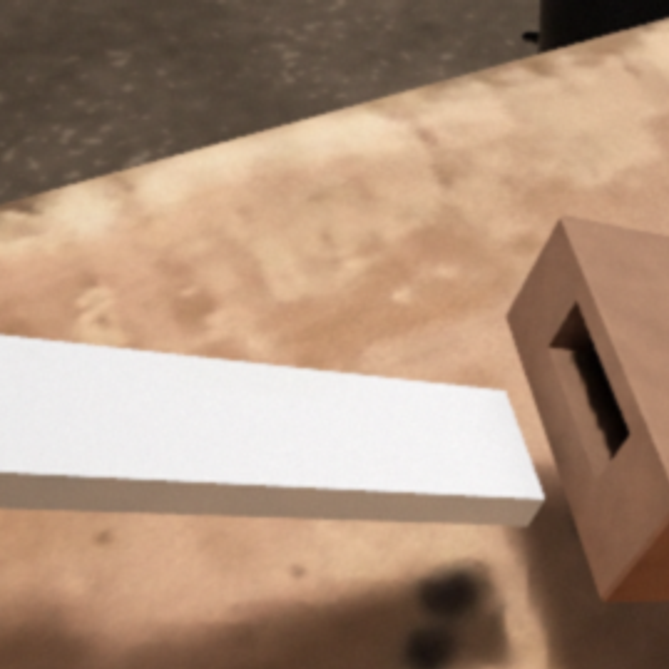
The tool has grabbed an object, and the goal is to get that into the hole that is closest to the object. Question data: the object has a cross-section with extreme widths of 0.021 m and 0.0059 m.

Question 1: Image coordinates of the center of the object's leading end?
[516, 456]
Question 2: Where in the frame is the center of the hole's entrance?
[586, 387]
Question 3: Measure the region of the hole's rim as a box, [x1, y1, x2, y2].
[547, 300, 630, 481]
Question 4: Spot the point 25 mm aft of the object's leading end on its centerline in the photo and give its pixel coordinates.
[349, 444]
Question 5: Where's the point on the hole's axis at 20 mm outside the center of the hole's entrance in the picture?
[453, 373]
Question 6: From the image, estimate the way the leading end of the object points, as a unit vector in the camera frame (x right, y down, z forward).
[0.84, 0.12, 0.53]
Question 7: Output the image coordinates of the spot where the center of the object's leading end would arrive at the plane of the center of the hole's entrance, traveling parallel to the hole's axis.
[543, 457]
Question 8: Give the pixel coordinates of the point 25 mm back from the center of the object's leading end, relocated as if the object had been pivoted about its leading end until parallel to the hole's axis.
[348, 445]
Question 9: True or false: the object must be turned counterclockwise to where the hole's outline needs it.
False
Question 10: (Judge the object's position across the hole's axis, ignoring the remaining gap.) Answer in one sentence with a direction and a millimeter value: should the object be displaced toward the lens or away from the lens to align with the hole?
It should be displaced 10.7 mm toward the lens.
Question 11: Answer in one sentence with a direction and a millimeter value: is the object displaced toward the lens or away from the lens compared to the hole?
It is displaced 10.7 mm away from the lens.
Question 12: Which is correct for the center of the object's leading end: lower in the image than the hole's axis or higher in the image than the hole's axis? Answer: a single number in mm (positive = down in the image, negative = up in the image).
10.5
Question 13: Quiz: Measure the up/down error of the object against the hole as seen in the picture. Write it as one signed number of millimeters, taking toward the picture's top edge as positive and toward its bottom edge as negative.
-10.5 mm
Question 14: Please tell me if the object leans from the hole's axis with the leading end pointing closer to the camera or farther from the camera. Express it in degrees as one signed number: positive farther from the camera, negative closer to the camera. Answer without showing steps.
1
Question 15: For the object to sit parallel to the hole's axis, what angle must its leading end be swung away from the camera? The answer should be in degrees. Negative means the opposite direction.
-1
